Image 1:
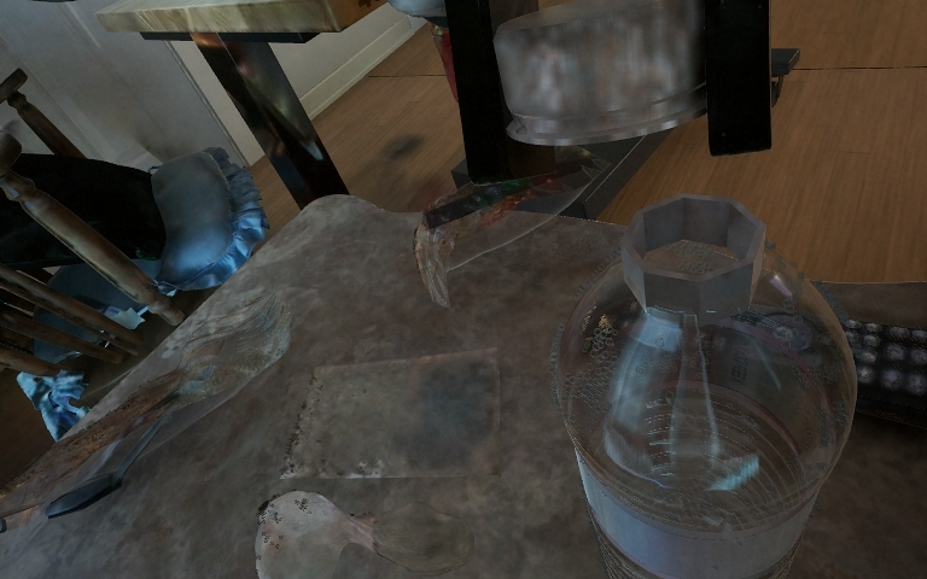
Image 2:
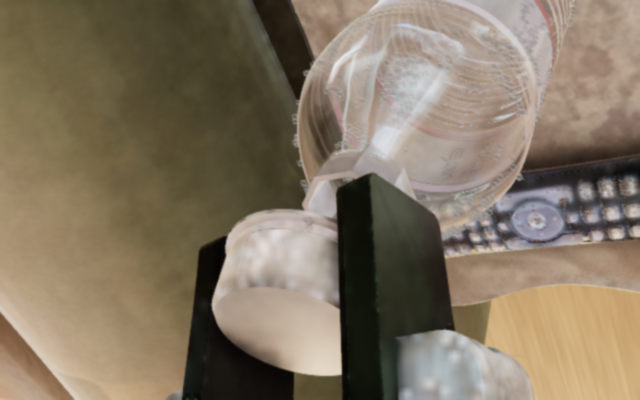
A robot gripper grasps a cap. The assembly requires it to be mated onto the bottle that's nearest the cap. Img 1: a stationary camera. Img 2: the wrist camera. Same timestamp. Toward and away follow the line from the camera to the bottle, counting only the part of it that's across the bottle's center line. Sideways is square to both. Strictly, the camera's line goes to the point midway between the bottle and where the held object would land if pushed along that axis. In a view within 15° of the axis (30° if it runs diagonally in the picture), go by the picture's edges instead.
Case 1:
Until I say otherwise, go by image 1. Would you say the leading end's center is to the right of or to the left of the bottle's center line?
Left
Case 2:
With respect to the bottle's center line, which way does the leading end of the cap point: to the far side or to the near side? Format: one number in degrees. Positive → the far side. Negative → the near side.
-14
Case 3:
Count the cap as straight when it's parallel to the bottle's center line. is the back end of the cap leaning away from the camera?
yes
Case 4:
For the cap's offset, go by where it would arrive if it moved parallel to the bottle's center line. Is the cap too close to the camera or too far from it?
Too close
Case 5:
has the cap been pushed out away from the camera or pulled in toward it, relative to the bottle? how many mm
pulled in toward the camera, 6.8 mm
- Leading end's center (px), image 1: (609, 111)
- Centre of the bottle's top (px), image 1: (690, 234)
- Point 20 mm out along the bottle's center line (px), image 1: (689, 139)
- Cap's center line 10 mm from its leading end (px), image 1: (602, 37)
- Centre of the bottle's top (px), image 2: (351, 216)
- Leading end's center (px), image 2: (308, 265)
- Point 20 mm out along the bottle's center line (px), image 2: (316, 272)
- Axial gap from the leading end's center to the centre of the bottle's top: 30.7 mm
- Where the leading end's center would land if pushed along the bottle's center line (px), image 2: (367, 173)
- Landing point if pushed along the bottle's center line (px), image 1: (626, 263)
